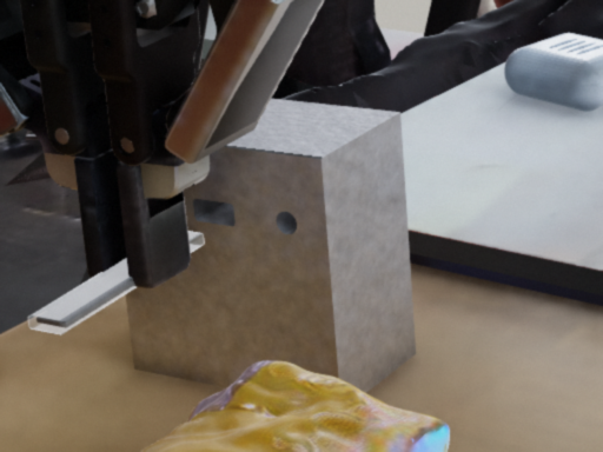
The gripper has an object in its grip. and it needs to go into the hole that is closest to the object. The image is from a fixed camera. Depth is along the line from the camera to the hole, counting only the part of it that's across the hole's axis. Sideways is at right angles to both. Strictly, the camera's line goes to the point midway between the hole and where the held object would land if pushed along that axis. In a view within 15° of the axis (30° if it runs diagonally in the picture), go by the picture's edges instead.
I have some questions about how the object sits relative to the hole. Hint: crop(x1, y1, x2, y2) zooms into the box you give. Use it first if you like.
crop(80, 100, 300, 320)
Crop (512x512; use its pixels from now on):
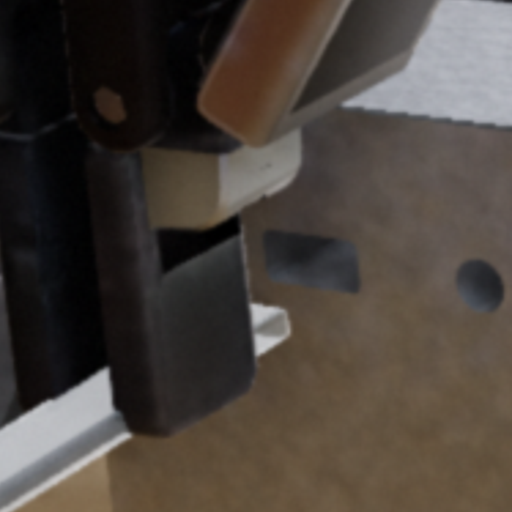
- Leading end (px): (253,316)
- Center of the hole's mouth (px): (311,261)
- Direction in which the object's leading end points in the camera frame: [0.52, -0.35, 0.78]
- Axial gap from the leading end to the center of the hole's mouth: 11 mm
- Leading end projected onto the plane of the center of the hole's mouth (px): (302,287)
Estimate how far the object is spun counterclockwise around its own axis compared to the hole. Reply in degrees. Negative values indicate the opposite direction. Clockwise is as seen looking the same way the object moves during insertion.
-1
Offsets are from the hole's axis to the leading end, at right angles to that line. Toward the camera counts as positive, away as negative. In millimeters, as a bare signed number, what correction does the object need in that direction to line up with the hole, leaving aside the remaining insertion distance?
4
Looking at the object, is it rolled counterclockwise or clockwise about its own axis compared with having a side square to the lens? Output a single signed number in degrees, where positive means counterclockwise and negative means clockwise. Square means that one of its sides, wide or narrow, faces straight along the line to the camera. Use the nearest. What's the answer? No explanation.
-33
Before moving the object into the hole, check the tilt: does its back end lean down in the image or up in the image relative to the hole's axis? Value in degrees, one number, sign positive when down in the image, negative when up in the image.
+1
